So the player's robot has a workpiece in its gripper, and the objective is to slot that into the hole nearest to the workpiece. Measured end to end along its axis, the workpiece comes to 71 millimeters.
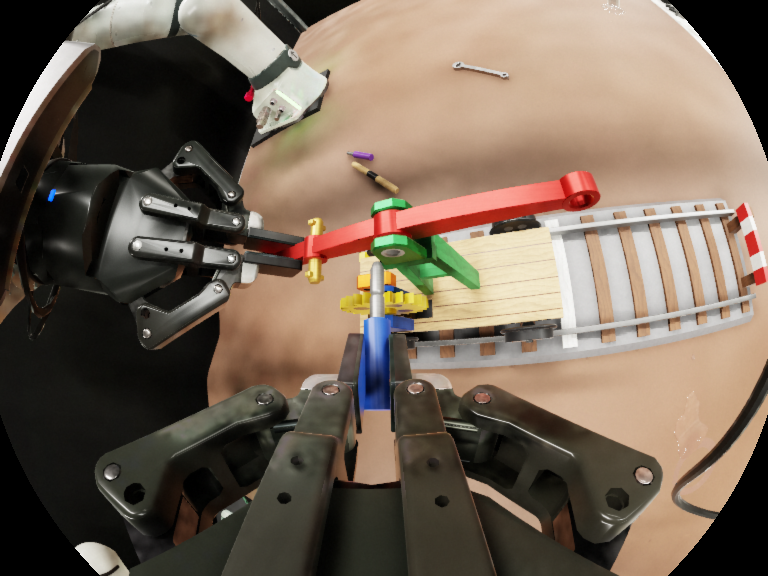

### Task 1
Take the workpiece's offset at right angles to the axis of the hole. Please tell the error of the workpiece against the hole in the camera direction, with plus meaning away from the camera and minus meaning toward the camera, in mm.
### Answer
+2.8 mm

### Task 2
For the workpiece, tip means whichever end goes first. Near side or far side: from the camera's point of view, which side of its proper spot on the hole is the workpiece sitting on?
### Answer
Far side

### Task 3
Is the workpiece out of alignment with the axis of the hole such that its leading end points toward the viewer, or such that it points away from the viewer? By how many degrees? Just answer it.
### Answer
14 degrees away

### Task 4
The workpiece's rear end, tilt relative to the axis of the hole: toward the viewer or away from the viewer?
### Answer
Toward

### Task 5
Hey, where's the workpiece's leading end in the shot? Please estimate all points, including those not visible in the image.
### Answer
(377, 263)

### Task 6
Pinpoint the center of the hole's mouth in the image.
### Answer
(392, 252)

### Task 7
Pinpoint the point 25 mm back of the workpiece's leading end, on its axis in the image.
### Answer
(377, 308)

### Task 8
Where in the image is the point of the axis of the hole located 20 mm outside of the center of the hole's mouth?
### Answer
(394, 291)

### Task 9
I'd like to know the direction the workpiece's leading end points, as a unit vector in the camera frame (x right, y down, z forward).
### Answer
[-0.01, -0.89, 0.46]

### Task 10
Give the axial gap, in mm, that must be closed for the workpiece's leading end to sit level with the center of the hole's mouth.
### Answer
4.6 mm

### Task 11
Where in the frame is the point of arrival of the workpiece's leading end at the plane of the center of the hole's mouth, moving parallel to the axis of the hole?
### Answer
(377, 255)

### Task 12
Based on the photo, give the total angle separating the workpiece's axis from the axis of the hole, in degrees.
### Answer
14
